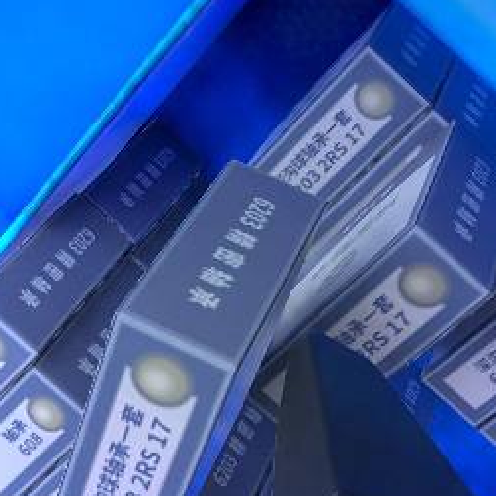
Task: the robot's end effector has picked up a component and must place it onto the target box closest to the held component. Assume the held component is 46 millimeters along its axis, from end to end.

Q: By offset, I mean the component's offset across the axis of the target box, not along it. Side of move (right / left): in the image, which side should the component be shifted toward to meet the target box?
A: Right
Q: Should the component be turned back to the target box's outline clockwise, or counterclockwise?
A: clockwise
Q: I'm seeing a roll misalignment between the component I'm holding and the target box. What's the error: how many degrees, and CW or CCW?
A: 20° CCW
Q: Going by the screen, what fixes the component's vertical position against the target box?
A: Bring it higher
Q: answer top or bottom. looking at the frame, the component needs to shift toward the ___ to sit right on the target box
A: top
